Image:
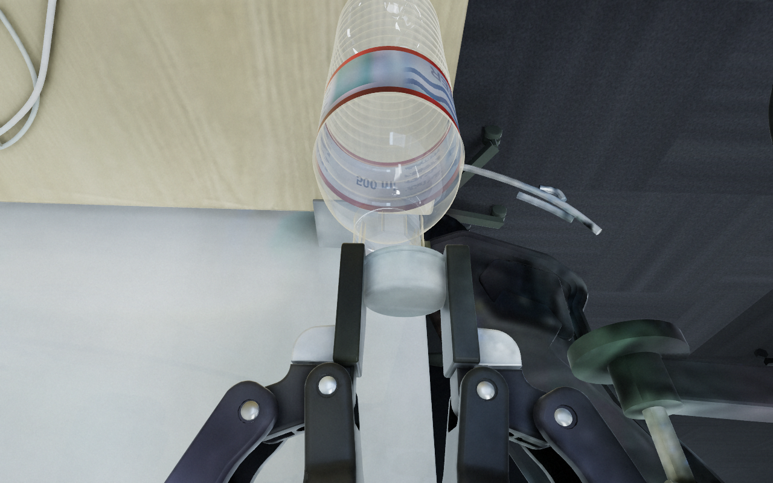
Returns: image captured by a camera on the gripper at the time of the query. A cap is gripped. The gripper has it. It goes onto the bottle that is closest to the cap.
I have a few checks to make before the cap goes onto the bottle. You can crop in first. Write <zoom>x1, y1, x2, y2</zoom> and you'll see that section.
<zoom>310, 200, 480, 370</zoom>
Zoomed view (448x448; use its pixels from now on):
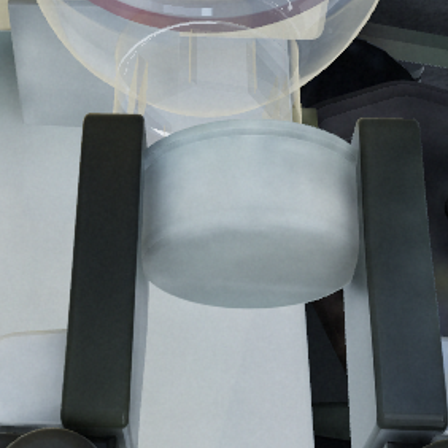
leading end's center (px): [249, 178]
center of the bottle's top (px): [207, 135]
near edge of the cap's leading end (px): [250, 117]
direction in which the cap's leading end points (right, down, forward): [0.01, -0.85, 0.53]
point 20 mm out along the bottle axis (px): [207, 262]
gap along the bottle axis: 10.0 mm
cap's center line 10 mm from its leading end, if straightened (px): [251, 245]
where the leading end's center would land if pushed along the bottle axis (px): [247, 117]

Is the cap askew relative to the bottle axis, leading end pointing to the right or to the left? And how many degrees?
1° right

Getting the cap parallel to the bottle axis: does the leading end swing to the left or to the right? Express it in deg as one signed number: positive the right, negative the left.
-1

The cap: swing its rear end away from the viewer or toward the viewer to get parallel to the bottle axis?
toward

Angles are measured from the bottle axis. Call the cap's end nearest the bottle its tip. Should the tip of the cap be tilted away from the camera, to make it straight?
Yes

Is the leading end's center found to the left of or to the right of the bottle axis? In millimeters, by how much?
5.3 mm right

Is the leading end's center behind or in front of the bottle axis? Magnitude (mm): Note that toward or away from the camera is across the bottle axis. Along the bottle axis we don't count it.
3.5 mm in front

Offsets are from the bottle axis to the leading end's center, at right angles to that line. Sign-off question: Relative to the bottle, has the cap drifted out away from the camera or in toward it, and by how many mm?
In toward the camera, 3.5 mm
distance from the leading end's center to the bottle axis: 6.4 mm
